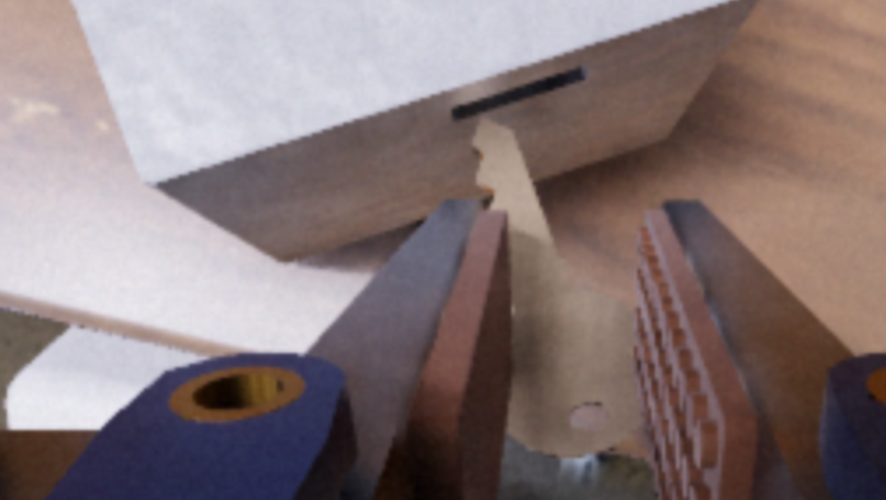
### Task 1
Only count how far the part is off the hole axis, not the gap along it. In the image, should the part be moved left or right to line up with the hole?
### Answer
Right
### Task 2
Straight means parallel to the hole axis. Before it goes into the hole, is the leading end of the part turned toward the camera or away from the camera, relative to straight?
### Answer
away
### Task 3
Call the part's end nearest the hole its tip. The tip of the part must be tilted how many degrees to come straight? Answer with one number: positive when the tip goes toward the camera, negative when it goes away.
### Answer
+10°
